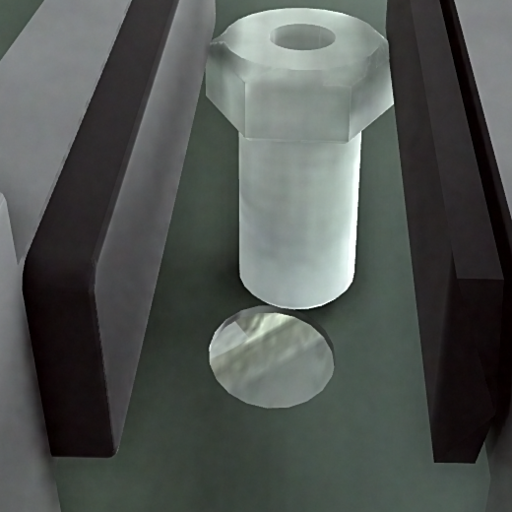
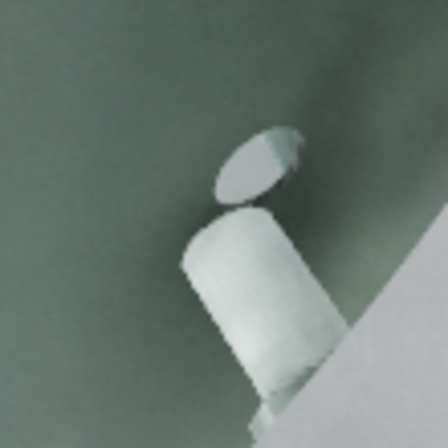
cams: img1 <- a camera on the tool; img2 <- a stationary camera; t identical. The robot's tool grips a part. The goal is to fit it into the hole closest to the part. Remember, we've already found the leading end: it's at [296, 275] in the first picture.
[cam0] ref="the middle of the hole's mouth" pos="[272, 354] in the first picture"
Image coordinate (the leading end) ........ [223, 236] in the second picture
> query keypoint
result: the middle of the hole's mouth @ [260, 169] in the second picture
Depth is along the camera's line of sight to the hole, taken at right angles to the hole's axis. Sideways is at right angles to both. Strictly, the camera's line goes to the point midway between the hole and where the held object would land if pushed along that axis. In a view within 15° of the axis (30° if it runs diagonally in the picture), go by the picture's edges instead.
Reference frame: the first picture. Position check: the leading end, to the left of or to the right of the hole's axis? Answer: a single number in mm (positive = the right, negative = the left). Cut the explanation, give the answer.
+1
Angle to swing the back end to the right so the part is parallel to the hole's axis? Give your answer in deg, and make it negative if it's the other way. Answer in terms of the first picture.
+5
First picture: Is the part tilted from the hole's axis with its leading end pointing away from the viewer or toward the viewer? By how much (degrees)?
7° toward
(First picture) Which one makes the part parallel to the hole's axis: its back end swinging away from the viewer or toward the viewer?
toward
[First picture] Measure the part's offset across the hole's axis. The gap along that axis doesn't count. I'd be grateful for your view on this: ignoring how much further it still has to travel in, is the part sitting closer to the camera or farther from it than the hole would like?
farther
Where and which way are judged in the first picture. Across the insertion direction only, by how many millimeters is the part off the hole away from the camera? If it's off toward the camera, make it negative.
+8 mm
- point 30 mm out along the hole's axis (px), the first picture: [307, 75]
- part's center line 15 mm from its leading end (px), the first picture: [299, 138]
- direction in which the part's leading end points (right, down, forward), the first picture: [-0.03, 0.92, 0.38]
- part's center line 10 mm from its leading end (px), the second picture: [272, 310]
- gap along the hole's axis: 2 mm
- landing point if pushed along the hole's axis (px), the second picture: [214, 224]
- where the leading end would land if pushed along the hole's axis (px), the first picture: [294, 289]
